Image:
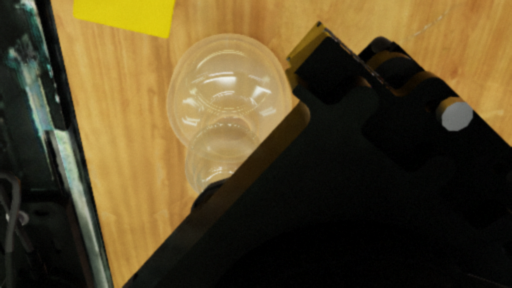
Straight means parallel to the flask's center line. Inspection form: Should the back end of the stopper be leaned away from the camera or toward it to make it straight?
The back end should be leaned 7° away from the camera.
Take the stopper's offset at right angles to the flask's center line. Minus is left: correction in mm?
3 mm
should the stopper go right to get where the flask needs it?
yes
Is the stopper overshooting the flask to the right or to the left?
left
